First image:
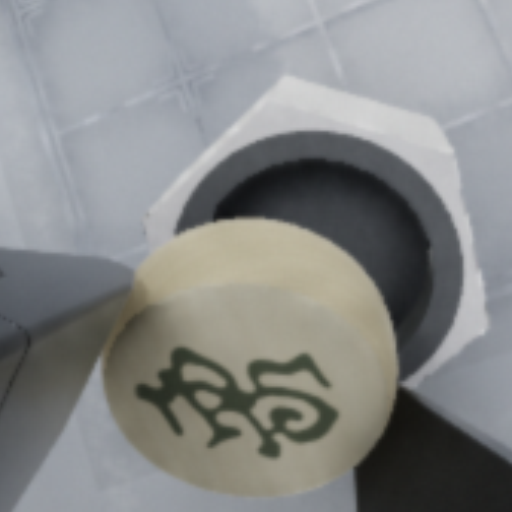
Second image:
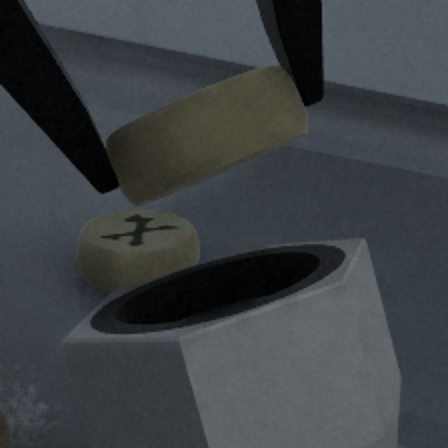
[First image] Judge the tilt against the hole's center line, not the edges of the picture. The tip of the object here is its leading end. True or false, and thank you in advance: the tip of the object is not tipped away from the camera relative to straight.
True
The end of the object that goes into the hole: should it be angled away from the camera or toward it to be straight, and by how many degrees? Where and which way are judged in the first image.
Away from the camera, 12°
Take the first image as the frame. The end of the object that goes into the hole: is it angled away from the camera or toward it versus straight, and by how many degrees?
Toward the camera, 12°
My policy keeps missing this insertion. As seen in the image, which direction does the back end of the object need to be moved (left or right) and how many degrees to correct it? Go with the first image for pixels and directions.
Left, 4 degrees
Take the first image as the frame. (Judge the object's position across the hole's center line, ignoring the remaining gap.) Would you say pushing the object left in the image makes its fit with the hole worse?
Yes
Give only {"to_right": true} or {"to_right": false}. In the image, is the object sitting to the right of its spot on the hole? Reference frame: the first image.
{"to_right": false}
